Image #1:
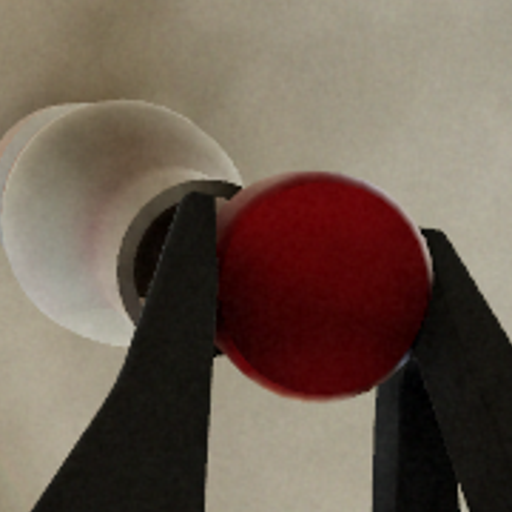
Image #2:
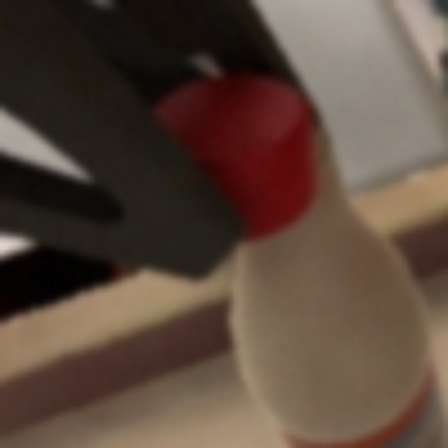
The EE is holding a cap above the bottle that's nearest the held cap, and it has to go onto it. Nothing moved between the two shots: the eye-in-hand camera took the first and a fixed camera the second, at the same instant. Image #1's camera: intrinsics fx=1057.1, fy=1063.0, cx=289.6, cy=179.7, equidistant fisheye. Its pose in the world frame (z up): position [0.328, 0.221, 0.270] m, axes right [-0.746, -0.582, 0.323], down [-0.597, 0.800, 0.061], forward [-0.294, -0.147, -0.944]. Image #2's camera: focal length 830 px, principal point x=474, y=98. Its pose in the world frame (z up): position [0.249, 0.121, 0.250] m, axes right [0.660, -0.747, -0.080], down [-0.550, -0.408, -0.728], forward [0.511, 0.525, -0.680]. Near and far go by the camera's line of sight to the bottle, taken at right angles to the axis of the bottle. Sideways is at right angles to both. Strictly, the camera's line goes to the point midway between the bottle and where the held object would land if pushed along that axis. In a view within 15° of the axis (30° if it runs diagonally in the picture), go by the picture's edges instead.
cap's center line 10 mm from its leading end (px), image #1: x=317, y=286
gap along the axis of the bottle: 0.0032 m
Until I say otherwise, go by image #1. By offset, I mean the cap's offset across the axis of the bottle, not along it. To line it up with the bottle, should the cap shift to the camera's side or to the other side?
the camera's side
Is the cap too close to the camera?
No.
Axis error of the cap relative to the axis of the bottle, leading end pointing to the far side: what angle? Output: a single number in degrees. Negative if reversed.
+10
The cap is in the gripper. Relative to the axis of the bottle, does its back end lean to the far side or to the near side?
near side
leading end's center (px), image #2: x=240, y=188
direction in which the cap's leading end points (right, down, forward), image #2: [-0.01, 0.82, 0.57]
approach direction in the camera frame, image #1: [-0.32, -0.06, 0.94]
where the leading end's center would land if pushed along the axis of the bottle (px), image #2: x=246, y=201
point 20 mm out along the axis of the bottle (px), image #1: x=255, y=298
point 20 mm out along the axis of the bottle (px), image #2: x=236, y=63
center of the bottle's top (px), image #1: x=205, y=269
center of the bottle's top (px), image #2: x=269, y=153
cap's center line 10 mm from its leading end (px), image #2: x=230, y=138
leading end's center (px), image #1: x=300, y=278
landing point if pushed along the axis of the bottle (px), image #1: x=291, y=275
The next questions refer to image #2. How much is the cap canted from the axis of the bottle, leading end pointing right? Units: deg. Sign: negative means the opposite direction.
-8
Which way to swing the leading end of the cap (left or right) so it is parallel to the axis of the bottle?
right
